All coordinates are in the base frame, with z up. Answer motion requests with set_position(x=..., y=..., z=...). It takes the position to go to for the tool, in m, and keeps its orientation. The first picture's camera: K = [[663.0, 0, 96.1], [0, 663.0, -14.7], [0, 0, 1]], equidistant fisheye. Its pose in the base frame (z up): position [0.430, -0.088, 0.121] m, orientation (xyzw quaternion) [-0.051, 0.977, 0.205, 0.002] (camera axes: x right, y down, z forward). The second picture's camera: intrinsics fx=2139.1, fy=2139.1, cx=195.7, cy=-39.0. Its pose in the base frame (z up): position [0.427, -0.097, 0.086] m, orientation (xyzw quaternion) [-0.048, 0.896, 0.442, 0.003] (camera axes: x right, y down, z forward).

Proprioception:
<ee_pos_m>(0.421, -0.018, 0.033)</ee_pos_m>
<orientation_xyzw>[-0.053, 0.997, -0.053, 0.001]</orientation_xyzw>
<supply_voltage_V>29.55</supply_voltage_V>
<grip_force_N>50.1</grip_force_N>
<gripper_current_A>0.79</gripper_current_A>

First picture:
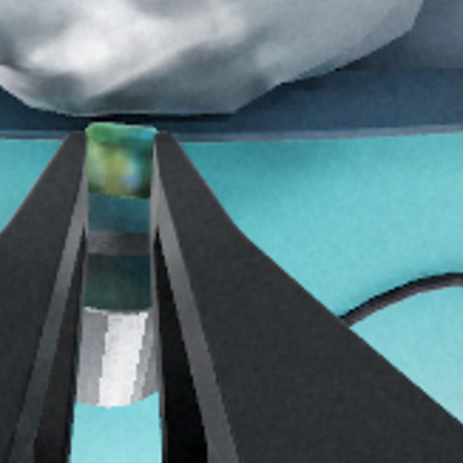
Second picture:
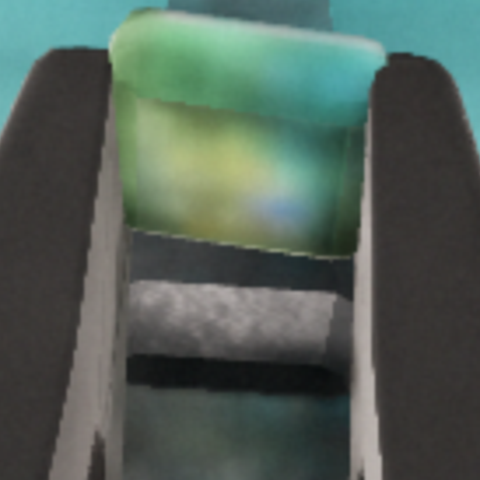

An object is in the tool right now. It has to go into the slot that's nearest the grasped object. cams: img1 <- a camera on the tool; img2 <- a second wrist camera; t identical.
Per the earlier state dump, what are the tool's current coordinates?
(0.421, -0.018, 0.033)
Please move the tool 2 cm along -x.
set_position(x=0.401, y=-0.018, z=0.033)
